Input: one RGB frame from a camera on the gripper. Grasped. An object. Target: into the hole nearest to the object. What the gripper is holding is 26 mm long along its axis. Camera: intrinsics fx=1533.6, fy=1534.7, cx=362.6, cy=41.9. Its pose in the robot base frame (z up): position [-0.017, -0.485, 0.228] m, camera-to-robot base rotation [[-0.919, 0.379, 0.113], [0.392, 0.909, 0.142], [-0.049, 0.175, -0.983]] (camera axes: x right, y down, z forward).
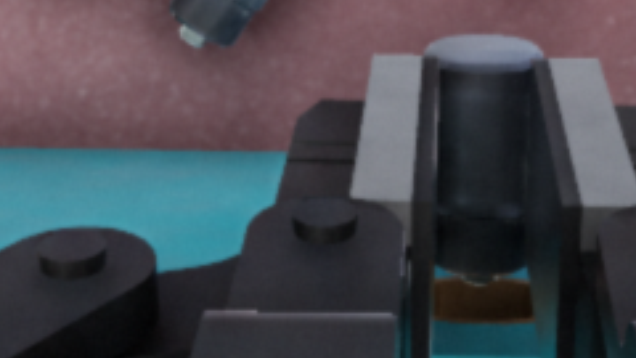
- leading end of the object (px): (479, 278)
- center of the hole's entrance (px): (482, 299)
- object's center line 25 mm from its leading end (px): (483, 62)
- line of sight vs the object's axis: 62°
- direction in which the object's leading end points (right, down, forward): [0.01, 0.94, 0.33]
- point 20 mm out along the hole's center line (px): (485, 120)
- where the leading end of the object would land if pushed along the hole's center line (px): (479, 300)
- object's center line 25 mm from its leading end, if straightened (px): (482, 52)
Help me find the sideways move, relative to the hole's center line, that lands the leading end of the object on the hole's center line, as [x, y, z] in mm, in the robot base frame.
[-0.4, 0.2, -0.3]
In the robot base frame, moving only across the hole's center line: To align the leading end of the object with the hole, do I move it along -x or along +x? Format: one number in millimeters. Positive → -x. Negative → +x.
0
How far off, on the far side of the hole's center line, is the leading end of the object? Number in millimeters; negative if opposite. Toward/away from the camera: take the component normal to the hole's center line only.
0
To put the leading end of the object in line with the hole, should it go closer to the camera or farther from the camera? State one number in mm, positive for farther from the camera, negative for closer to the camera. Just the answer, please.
0
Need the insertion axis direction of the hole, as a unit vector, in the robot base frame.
[0.39, 0.92, 0.00]
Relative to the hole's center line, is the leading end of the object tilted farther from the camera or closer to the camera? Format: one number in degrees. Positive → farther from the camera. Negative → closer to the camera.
9
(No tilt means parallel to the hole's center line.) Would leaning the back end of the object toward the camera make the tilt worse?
Yes
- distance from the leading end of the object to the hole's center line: 1 mm
